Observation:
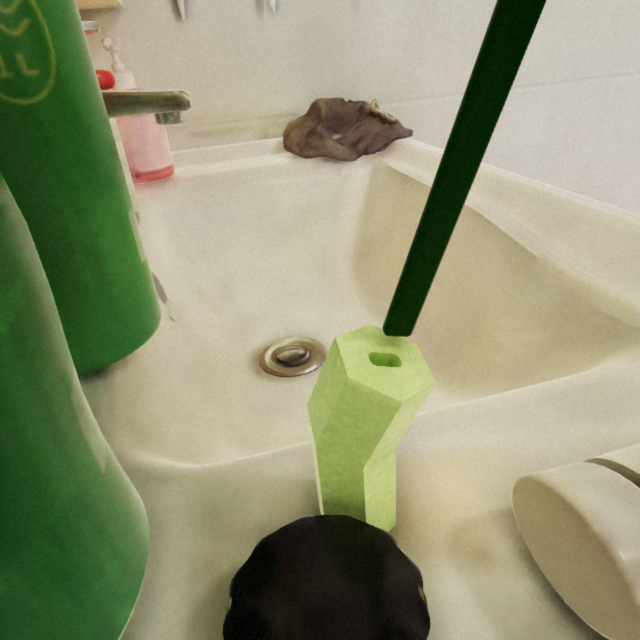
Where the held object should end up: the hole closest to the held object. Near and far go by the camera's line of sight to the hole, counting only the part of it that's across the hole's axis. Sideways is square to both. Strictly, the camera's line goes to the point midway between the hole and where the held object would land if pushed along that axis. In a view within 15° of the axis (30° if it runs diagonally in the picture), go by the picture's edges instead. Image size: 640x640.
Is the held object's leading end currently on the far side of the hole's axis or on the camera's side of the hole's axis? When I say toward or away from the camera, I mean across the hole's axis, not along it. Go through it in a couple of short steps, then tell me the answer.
Leading end at [395, 334], hole at [385, 359]
Gap along the axis ≈ 3.2 mm
Pushed straight in, it lands at [391, 341]
Its miss has a component of 18.8 px away from the camera
Scale that way ≈ 2.05 px/mm
Offset = 18.8 / 2.05 = 9.2 mm
Final answer: Far side
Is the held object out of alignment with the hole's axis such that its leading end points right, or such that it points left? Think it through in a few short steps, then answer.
Leading end at [395, 334]
50 mm back along its center line: [458, 168]
If it were straight, that would be at [477, 175]
The difference has a component of 20.4 px left
At about 4.35 px/mm, that's 20.4 / 4.35 = 4.7 mm
Its back end leans asin(4.7 / 50) = 5° that way, so its leading end points right
Final answer: Right
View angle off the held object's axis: 56°
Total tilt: 5°
